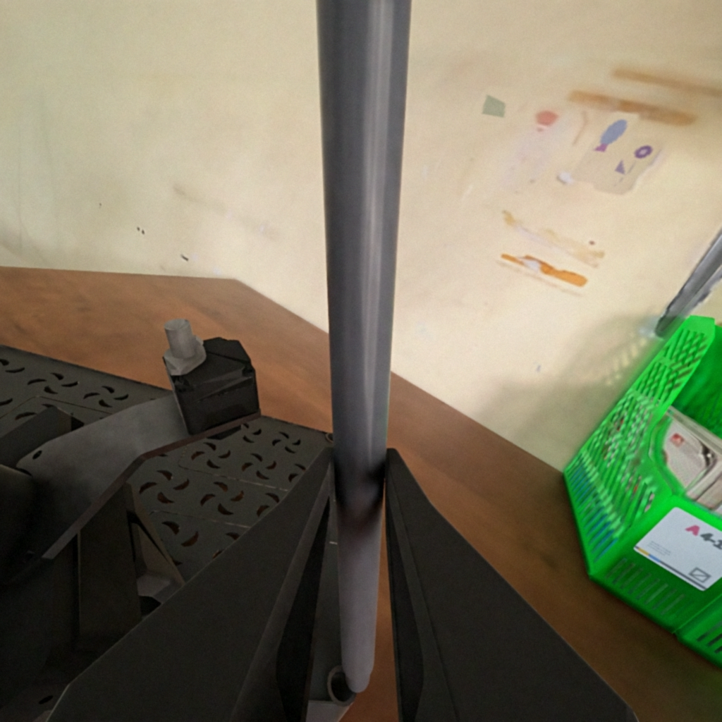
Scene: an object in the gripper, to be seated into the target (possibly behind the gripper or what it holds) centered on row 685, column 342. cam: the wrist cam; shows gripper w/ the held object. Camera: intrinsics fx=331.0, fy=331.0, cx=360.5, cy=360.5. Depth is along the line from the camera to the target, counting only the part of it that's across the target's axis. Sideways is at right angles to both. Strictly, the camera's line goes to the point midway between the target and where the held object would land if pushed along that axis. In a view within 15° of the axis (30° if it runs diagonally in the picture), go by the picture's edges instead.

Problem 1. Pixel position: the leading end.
[357, 676]
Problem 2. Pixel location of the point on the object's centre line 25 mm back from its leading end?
[357, 653]
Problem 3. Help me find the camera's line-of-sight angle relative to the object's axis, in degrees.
19°
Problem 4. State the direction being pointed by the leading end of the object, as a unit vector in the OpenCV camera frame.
[-0.01, 0.89, 0.47]
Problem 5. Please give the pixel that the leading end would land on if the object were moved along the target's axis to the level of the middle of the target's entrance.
[353, 681]
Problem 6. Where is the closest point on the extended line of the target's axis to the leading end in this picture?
[346, 679]
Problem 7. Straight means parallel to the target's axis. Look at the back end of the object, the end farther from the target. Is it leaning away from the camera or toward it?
Toward it
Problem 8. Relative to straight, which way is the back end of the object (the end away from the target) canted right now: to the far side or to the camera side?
Camera side
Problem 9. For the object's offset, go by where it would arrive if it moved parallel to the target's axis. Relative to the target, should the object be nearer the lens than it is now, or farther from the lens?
Nearer
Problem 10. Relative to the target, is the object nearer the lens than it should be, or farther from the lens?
Farther
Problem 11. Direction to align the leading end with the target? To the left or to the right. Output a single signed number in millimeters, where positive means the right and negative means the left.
-3.4
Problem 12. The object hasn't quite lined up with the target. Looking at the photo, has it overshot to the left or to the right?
It has overshot to the right.
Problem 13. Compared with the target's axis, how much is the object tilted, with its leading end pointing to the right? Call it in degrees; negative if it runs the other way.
13
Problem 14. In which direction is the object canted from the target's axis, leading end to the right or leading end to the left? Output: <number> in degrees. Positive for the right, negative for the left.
13
